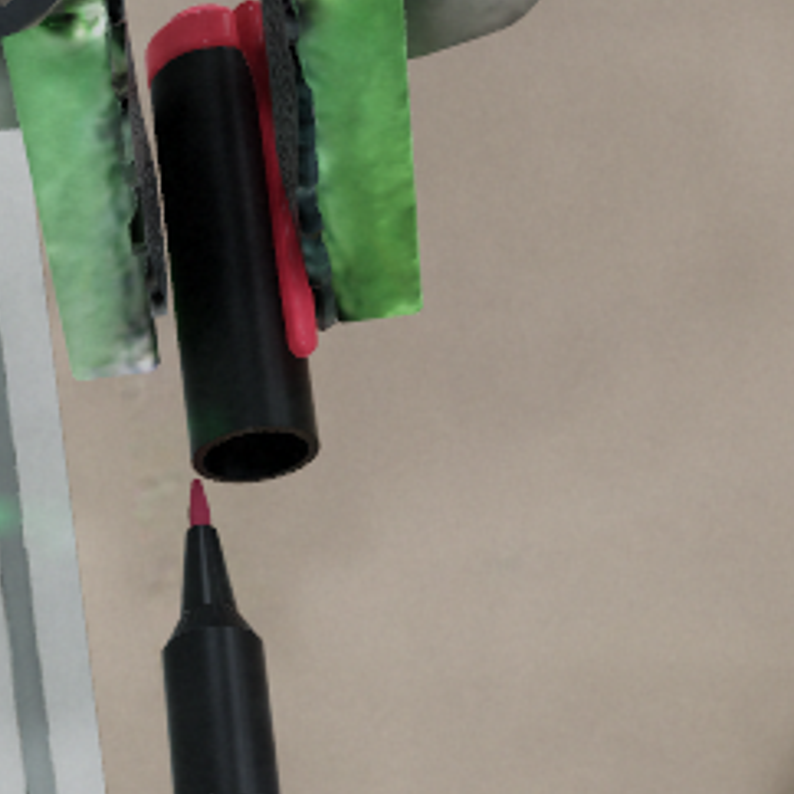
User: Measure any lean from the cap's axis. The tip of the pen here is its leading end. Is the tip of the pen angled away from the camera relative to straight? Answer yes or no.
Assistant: yes
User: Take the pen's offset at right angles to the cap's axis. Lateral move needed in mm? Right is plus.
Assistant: 5.2 mm
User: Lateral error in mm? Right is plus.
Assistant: -5.2 mm
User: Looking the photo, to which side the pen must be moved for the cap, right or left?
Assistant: Right
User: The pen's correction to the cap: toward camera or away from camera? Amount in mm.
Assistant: Toward camera, 2.2 mm.
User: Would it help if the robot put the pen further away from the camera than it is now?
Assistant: No
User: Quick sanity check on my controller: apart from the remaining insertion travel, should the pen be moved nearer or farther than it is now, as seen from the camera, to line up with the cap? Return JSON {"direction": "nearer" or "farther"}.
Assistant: {"direction": "nearer"}
